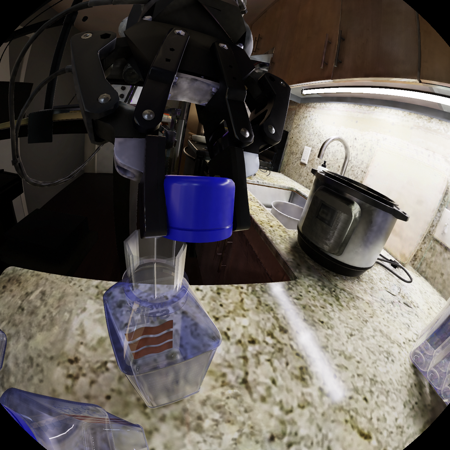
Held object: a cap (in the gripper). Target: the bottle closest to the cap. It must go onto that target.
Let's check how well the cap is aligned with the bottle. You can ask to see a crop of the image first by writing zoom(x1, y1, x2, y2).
zoom(100, 110, 300, 310)
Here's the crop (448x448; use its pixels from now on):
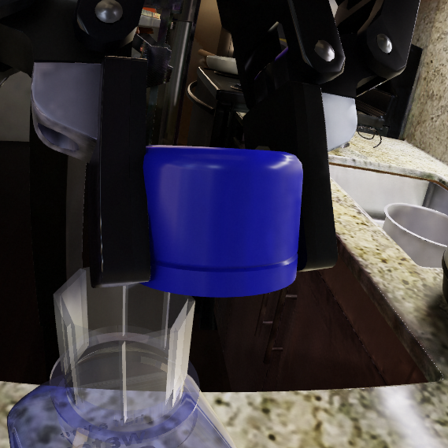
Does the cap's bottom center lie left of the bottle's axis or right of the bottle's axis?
Right
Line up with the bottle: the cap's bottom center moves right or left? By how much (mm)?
15.8 mm left
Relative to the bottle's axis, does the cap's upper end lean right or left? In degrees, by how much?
5 deg left
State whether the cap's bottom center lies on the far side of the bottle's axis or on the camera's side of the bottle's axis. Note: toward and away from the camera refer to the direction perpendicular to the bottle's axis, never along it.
Far side
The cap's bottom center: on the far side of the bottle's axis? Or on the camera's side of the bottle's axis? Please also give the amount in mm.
4.9 mm to the far side
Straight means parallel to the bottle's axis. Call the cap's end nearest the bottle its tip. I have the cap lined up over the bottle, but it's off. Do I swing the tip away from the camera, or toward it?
Away from the camera.
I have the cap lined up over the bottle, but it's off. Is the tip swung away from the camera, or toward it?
Toward the camera.
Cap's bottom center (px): [211, 269]
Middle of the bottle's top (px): [123, 297]
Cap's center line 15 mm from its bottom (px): [215, 189]
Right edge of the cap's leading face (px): [293, 270]
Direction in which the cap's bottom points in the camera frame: [-0.07, 0.97, 0.24]
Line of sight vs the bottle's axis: 55 deg
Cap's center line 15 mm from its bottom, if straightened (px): [223, 194]
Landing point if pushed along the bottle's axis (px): [208, 290]
